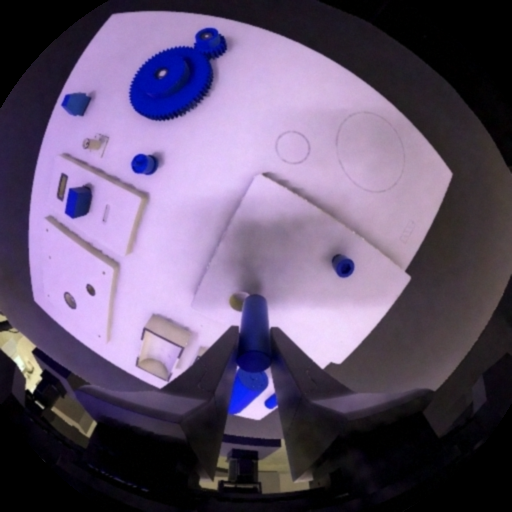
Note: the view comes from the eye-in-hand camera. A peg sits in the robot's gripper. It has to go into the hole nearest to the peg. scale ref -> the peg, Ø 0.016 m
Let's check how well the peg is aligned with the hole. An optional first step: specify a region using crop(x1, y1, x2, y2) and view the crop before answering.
crop(200, 250, 330, 380)
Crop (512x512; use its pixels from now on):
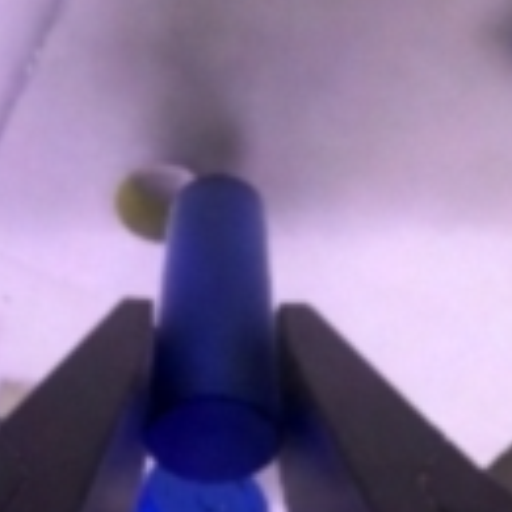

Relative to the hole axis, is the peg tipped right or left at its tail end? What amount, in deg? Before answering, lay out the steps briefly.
Leading end at x=218, y=214
30 mm back along its center line: x=215, y=334
If it were straight, that would be at x=218, y=334
The difference has a component of 3.0 px left
At about 7.52 px/mm, that's 3.0 / 7.52 = 0.4 mm
Its tail end leans asin(0.4 / 30) = 1° that way, so its leading end points right
Answer: left, 1°

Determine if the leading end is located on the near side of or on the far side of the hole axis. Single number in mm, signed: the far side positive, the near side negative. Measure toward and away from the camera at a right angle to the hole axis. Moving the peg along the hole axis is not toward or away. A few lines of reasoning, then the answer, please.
Leading end at x=218, y=214, hole at x=161, y=205
Gap along the axis ≈ 10.5 mm
Pushed straight in, it lands at x=218, y=182
Its miss has a component of 26.5 px to the near side
Scale that way ≈ 4.75 px/mm
Offset = 26.5 / 4.75 = 5.6 mm
Answer: -5.6
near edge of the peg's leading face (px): x=221, y=172
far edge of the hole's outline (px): x=160, y=243
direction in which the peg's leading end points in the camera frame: [0.01, -0.33, 0.94]
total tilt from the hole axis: 1°
